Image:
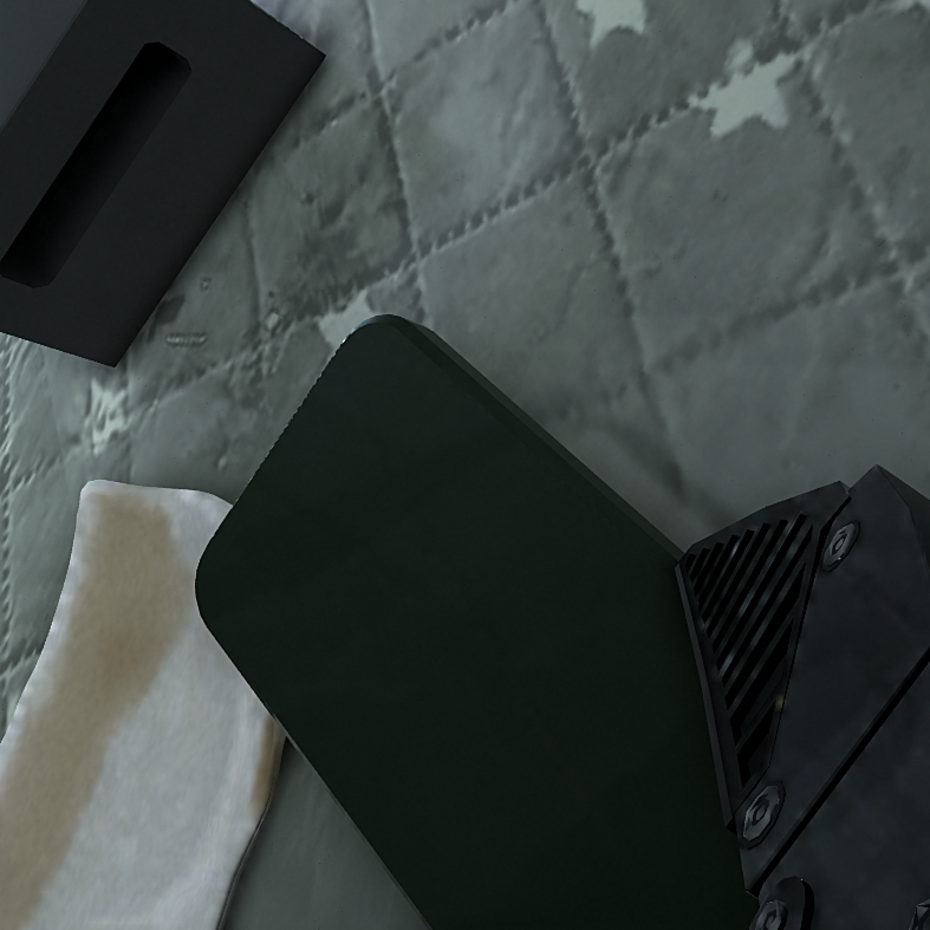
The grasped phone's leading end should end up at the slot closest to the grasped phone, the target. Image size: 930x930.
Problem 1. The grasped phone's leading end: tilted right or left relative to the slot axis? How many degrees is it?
Left, 4°
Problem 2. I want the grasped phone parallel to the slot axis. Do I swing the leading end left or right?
Right
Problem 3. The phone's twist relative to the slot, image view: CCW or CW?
CCW
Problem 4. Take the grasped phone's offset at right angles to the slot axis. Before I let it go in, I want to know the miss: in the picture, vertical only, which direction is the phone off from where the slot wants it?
Down
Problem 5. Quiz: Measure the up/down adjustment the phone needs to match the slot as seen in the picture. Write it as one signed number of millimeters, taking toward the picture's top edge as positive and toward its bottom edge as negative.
+4.1 mm
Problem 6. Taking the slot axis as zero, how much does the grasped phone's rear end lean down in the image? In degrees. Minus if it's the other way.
+4
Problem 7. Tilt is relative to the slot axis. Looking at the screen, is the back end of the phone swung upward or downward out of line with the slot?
downward
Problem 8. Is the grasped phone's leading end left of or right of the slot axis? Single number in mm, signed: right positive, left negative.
-4.8
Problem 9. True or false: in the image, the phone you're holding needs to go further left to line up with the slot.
False
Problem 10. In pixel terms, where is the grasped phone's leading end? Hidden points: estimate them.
(288,444)
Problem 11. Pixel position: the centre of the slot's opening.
(96,168)
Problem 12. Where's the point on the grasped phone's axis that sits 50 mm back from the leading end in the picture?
(451,623)
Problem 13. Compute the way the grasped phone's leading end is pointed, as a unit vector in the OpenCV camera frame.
[-0.68, -0.52, 0.51]
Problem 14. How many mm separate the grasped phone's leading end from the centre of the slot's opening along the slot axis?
113.5 mm
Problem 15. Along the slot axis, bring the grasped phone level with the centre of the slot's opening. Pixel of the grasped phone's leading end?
(81,188)
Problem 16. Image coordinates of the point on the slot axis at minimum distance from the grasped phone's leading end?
(307,417)
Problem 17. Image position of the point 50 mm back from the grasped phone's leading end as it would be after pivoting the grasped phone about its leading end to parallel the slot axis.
(431,622)
